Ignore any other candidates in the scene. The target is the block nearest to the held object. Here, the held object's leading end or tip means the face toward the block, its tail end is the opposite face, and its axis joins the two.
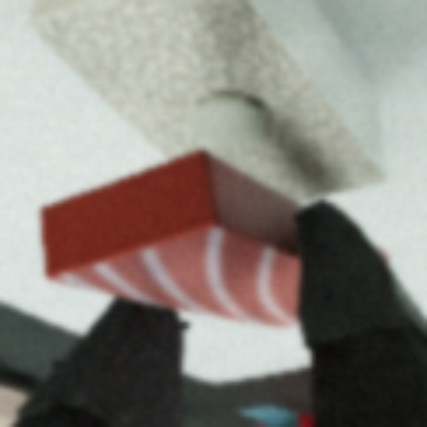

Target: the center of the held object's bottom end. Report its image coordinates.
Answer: [249, 237]
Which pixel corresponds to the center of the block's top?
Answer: [227, 124]
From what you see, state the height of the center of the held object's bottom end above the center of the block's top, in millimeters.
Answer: 21.5
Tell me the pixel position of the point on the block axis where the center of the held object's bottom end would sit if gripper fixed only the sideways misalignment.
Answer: [225, 236]
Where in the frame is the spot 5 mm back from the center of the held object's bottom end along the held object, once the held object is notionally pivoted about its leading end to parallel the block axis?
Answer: [248, 265]
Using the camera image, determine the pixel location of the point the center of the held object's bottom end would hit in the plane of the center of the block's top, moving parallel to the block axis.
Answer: [249, 125]
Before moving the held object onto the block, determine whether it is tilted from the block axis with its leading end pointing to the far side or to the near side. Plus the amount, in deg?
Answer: 9° to the near side
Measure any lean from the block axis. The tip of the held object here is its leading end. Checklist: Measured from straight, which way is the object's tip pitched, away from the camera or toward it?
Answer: The tip is pitched 9° toward the camera.
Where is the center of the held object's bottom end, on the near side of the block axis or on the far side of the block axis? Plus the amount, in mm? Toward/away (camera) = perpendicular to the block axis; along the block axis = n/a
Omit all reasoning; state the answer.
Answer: 0.4 mm to the far side
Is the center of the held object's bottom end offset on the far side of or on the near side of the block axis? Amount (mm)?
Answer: 0.4 mm to the far side
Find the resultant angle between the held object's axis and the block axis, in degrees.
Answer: 15
